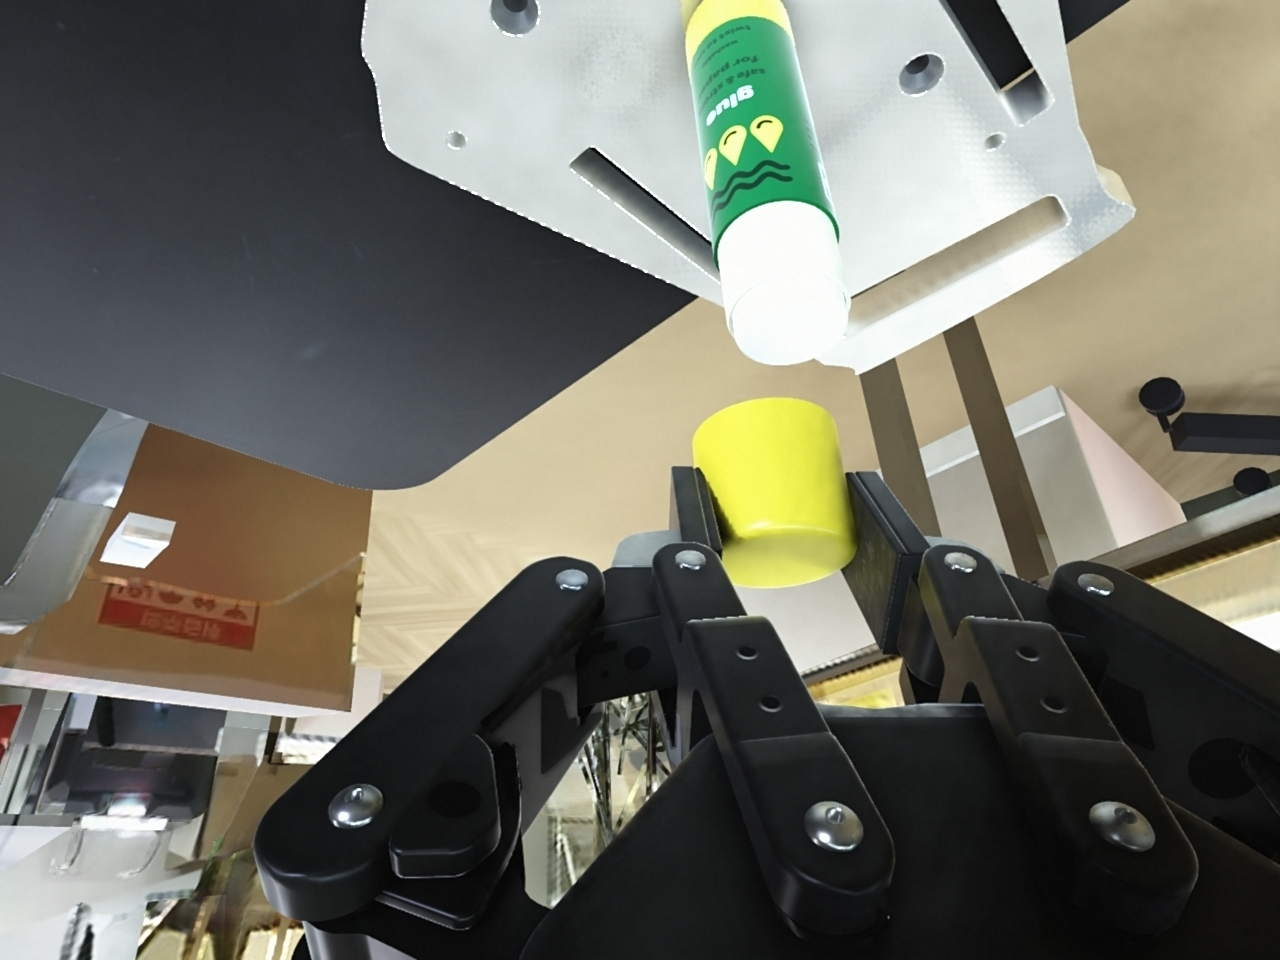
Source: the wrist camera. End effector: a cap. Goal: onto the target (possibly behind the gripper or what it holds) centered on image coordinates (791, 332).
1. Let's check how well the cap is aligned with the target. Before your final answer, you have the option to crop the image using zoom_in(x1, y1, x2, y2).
zoom_in(610, 150, 1020, 560)
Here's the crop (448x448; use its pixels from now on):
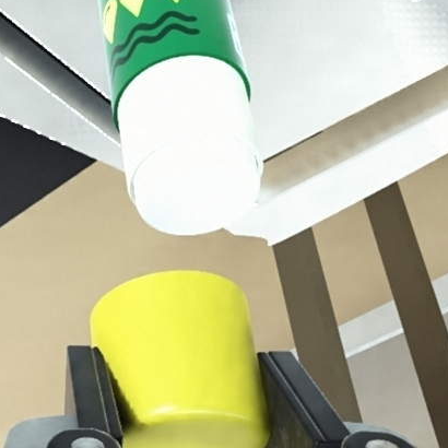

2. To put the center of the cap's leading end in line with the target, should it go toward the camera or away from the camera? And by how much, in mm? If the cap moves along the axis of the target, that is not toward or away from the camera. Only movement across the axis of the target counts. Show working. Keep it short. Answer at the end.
Leading end at (167, 315), target at (198, 199)
Gap along the axis ≈ 19.6 mm
Pushed straight on, it lands at (156, 237)
Its miss has a component of 29.0 px away from the camera
Scale that way ≈ 2.99 px/mm
Offset = 29.0 / 2.99 = 9.7 mm
Answer: toward, 9.7 mm

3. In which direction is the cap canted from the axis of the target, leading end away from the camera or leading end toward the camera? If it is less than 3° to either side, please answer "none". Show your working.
If it were straight, the cap would be seen about 59° from end-on
It's seen about 58° from end-on
Its rear end leans 59 - 58 = 1° toward the camera, so its leading end points away from the camera
Answer: none

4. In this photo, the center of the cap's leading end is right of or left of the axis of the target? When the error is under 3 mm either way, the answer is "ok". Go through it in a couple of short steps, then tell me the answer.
Leading end at (167, 315), target at (198, 199)
Gap along the axis ≈ 19.6 mm
Pushed straight on, it lands at (156, 237)
Its miss has a component of 47.7 px left
Scale that way ≈ 4.95 px/mm
Offset = 47.7 / 4.95 = 9.6 mm
Answer: left
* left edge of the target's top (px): (137, 211)
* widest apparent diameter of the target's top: 126 px
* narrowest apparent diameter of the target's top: 77 px
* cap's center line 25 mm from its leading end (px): (183, 428)
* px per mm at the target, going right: 5.1
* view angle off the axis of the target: 51°
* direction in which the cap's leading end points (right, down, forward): [-0.04, -0.87, 0.50]
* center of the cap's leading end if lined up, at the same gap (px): (213, 280)
